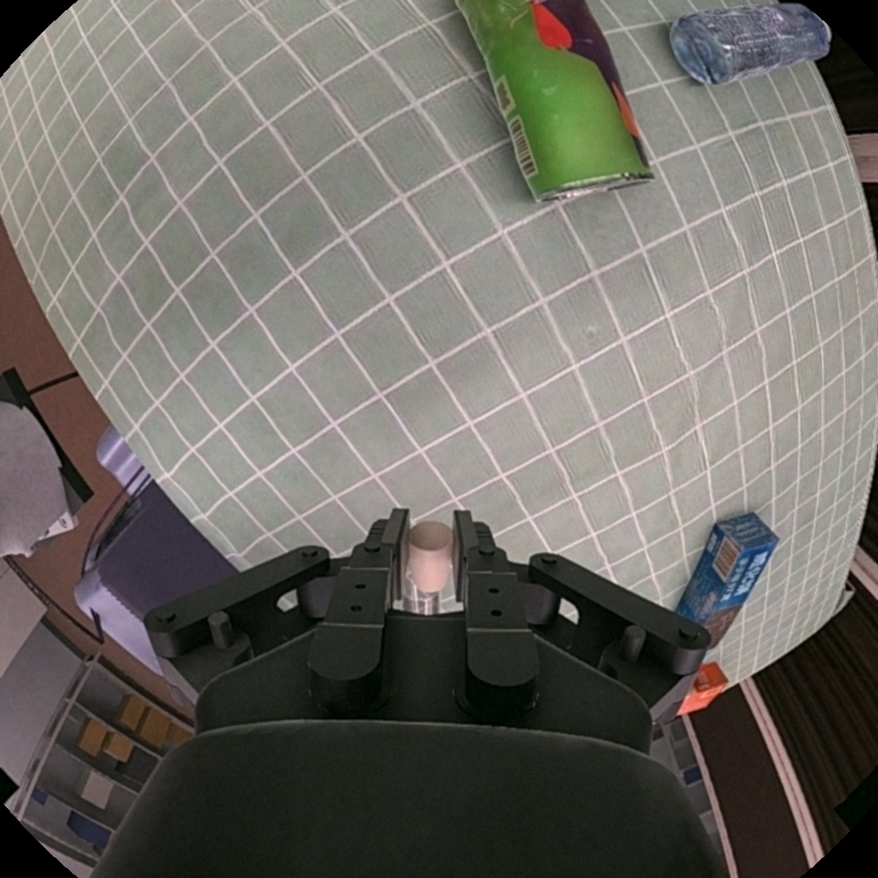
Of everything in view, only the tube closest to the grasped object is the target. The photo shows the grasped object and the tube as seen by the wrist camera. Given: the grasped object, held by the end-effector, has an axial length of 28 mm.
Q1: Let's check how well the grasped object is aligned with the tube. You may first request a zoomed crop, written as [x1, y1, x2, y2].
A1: [360, 510, 480, 630]
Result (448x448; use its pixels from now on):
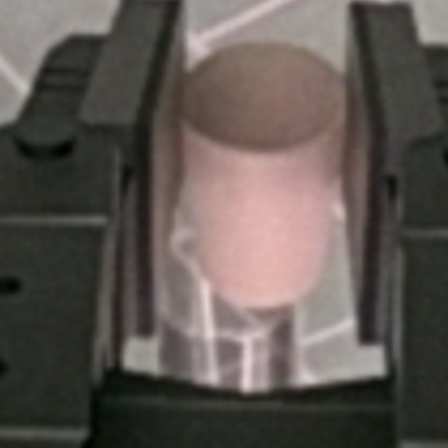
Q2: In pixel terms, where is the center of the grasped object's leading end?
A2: (260, 262)
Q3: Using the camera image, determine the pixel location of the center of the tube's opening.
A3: (226, 275)
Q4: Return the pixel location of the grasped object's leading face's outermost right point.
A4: (325, 261)
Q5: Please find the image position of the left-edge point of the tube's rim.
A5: (156, 276)
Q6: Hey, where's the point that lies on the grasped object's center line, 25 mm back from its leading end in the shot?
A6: (263, 112)
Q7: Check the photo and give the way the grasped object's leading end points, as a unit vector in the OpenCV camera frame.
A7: [-0.03, 0.88, 0.47]
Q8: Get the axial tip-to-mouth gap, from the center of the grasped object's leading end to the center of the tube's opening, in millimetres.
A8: 4.5 mm
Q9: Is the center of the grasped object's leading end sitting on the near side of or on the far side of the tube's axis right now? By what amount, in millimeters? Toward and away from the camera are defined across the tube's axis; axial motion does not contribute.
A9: Near side, 1.8 mm
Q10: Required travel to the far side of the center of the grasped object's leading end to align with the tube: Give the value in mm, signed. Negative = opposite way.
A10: 1.8
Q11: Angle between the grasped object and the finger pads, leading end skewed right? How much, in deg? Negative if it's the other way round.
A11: 0.2
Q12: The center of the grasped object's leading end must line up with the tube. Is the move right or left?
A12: Left
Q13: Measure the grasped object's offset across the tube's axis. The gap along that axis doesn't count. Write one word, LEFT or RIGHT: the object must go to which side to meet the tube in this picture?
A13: LEFT
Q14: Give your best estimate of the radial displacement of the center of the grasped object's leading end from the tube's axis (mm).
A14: 4.6 mm
